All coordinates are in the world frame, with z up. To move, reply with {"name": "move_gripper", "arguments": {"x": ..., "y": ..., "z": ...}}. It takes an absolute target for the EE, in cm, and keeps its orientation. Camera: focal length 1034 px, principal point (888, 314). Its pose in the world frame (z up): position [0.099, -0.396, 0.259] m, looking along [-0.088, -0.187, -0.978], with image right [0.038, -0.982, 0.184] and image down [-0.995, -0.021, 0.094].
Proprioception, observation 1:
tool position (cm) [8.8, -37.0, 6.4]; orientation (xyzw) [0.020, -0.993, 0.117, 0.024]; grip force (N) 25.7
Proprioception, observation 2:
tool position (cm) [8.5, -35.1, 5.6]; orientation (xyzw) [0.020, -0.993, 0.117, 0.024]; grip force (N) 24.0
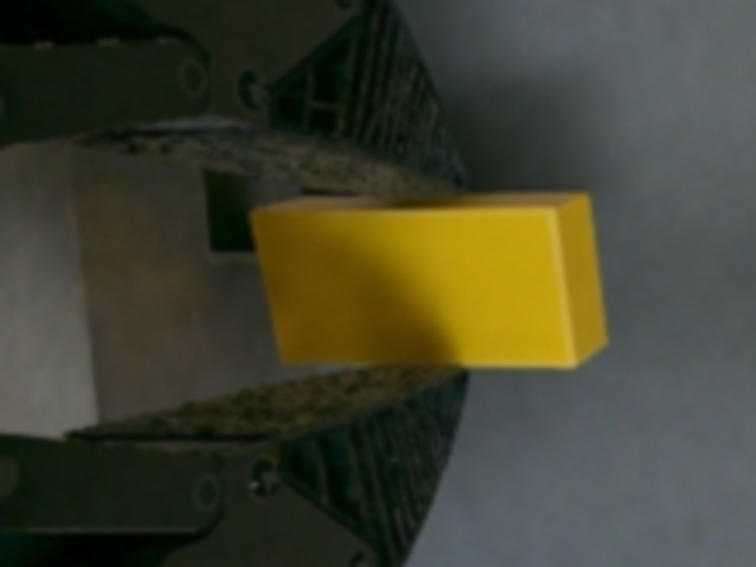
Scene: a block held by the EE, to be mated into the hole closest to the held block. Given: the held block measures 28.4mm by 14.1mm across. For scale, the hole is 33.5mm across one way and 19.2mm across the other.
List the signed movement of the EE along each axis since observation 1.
[-0.3, 1.9, -0.8]

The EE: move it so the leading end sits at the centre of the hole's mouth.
{"name": "move_gripper", "arguments": {"x": 10.6, "y": -34.0, "z": 4.9}}

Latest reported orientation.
[0.020, -0.993, 0.117, 0.024]
